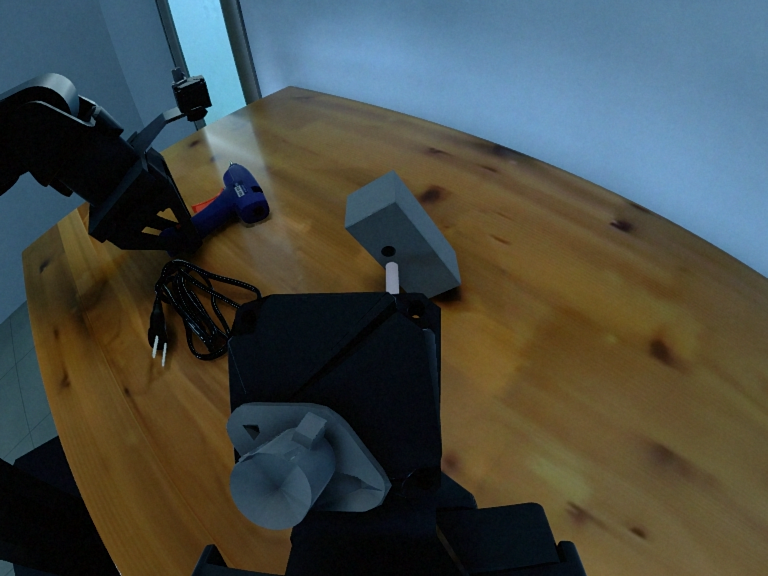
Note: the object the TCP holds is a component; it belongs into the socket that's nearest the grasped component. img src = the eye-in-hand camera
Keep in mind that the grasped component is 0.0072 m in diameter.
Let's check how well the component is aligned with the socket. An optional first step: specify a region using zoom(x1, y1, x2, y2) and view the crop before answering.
zoom(340, 210, 440, 310)
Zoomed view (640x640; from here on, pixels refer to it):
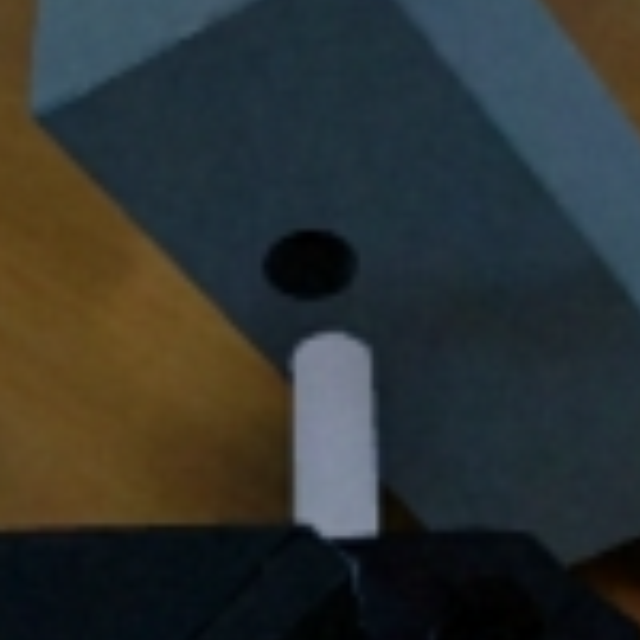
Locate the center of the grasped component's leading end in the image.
(331, 355)
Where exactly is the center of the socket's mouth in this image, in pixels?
(310, 265)
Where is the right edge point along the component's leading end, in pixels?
(370, 354)
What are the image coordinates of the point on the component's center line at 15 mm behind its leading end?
(335, 488)
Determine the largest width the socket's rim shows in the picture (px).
95 px
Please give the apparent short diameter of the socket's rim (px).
69 px
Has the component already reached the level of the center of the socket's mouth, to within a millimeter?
no
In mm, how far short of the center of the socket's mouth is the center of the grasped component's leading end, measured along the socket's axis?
6 mm
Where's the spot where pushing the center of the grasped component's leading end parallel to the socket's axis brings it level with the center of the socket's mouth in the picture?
(330, 312)
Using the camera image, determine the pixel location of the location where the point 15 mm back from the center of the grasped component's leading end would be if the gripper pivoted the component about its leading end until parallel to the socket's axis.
(336, 476)
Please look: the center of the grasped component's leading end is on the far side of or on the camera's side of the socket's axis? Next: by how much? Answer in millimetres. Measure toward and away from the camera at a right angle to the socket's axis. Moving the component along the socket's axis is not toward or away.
far side, 6 mm
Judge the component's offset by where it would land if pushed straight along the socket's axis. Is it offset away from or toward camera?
Away
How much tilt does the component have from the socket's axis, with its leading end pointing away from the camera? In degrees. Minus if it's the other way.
-7
